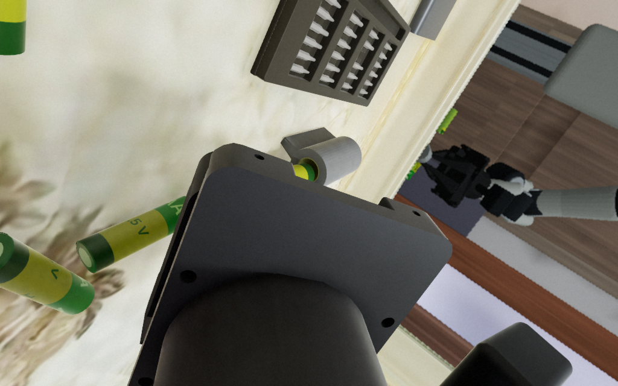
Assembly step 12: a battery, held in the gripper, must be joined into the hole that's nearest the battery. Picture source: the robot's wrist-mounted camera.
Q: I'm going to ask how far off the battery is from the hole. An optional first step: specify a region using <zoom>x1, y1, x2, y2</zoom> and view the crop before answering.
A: <zoom>250, 130, 350, 230</zoom>
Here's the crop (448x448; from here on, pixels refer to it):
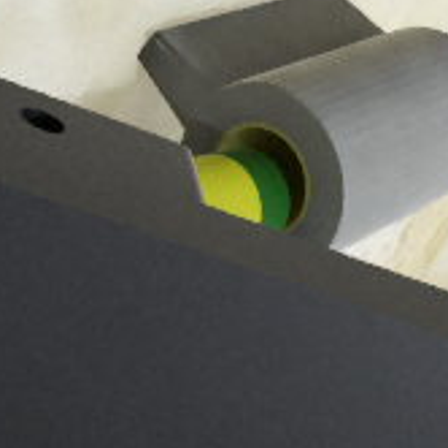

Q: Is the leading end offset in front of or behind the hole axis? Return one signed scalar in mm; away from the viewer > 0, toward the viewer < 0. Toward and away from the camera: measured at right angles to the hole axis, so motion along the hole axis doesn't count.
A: 2.2

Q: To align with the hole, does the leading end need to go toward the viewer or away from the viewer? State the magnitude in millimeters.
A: toward, 2.2 mm

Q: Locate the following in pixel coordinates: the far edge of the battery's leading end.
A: (209,214)

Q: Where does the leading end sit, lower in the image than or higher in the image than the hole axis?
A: lower

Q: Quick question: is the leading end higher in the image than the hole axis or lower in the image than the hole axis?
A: lower

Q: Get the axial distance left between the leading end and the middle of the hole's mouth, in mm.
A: 0.9 mm

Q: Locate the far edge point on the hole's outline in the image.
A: (218,198)

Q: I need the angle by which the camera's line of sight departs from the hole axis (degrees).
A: 35.4 deg

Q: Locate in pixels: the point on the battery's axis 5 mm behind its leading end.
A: (227,203)

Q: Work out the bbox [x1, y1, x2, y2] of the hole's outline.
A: [213, 126, 305, 234]

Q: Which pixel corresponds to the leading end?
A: (247,198)

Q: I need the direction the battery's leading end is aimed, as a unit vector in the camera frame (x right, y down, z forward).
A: [0.54, -0.19, 0.82]

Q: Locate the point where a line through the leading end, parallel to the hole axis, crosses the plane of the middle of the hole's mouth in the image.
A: (251,196)

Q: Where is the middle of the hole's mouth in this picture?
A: (258,181)

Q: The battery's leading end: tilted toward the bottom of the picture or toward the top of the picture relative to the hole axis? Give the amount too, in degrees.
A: down, 4.7 deg
